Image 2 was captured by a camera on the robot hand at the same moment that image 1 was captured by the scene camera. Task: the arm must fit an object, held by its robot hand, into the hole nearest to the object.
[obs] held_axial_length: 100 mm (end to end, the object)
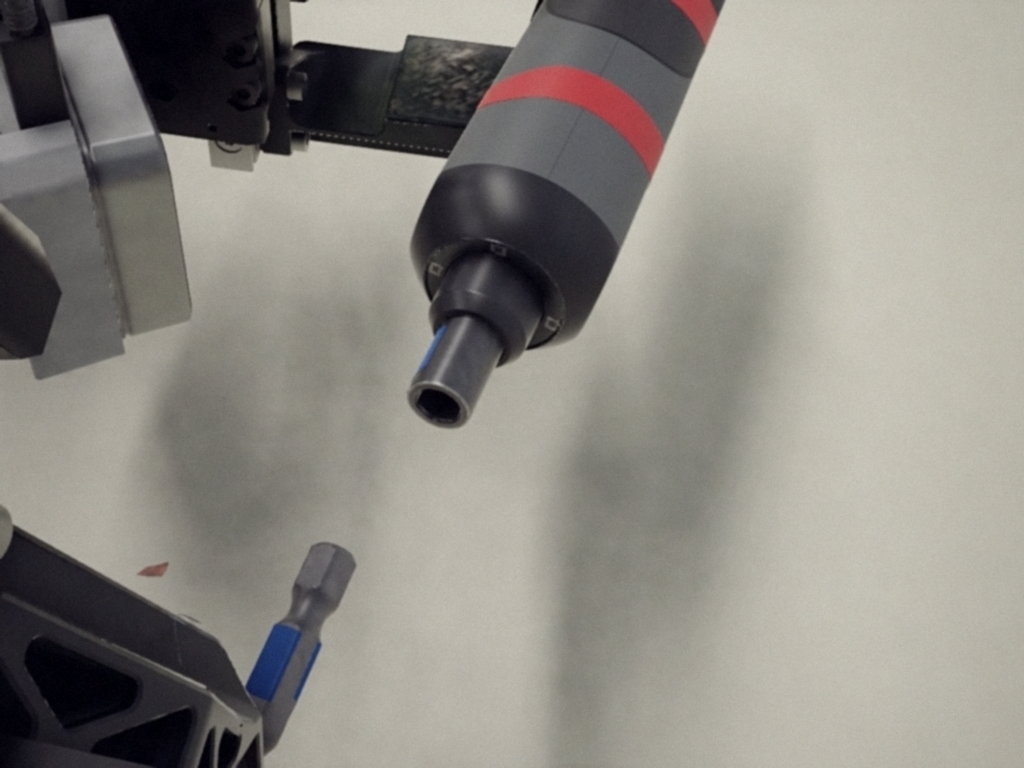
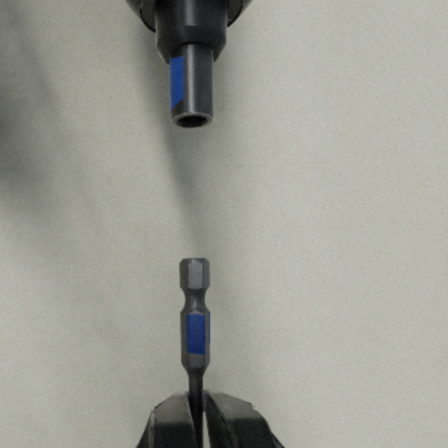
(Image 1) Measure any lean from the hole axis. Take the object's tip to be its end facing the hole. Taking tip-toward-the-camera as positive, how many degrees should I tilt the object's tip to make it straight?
-3.4 degrees
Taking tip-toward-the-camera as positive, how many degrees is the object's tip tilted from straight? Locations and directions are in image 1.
3.4 degrees
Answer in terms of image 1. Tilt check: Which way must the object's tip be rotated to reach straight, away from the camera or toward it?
The tip must be rotated 3.4° away from the camera.
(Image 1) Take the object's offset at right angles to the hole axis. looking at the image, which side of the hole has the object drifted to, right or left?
left
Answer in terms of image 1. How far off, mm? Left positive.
3 mm
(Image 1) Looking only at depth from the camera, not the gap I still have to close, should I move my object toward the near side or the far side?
Toward the far side.
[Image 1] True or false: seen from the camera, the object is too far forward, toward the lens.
True
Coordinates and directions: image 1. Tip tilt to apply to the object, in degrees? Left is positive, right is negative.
-2.7°
